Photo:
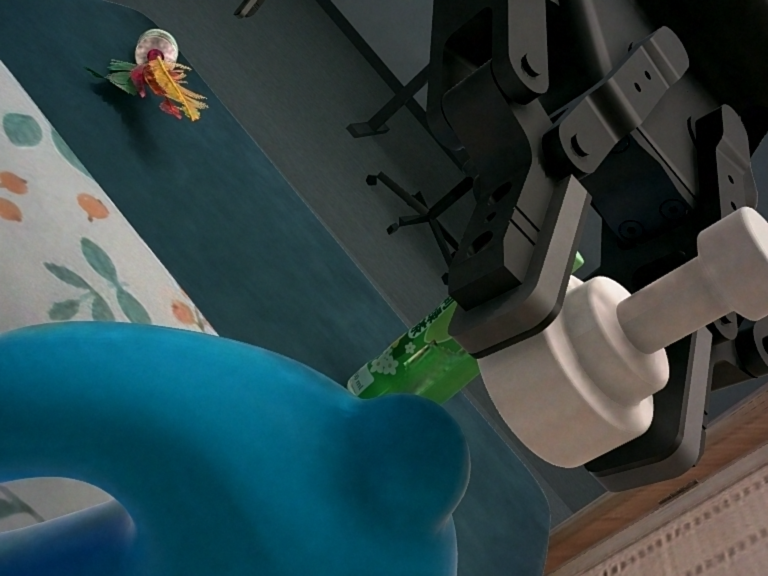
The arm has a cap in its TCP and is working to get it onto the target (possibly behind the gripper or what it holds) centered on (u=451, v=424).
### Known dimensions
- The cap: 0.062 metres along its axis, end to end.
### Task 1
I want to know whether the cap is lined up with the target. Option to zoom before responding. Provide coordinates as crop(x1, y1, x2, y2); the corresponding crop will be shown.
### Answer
crop(348, 140, 768, 560)
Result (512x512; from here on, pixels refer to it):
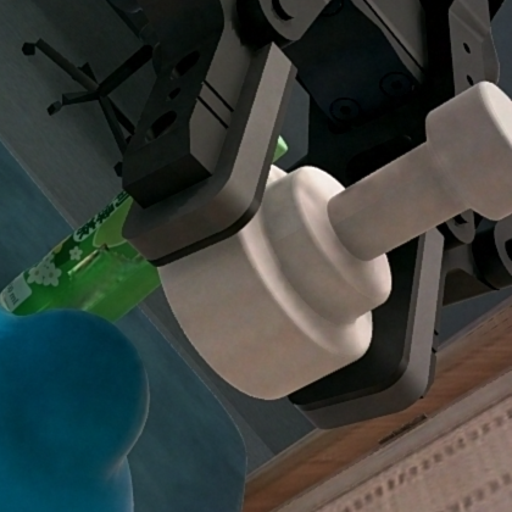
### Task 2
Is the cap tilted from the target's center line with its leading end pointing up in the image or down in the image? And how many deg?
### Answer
Up, 6 deg
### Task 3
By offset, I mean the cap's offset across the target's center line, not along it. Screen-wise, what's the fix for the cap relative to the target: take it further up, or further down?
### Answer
Take it further up on the screen.
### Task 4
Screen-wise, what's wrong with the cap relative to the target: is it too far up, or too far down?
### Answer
It's too far down on the screen.
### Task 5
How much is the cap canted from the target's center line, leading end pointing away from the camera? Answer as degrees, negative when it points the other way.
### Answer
13
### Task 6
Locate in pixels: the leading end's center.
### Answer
[225, 299]
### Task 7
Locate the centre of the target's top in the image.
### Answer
[126, 346]
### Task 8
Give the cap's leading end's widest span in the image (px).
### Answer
221 px
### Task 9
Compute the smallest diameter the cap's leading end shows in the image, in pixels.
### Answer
103 px
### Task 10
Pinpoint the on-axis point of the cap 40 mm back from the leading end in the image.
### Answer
[437, 180]
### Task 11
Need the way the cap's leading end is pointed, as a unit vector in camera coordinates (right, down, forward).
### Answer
[-0.68, 0.50, 0.54]
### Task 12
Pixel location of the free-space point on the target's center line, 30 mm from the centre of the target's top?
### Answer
[264, 242]
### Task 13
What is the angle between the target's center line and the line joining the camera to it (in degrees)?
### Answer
69 deg
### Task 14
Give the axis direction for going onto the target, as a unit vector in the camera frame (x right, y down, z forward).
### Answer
[-0.72, 0.61, 0.33]
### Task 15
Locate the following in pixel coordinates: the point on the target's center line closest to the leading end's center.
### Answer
[210, 283]
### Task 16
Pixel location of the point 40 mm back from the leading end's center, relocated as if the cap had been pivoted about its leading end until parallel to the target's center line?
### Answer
[427, 149]
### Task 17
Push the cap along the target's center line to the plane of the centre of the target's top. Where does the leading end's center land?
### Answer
[141, 361]
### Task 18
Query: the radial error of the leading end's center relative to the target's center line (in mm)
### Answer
4 mm
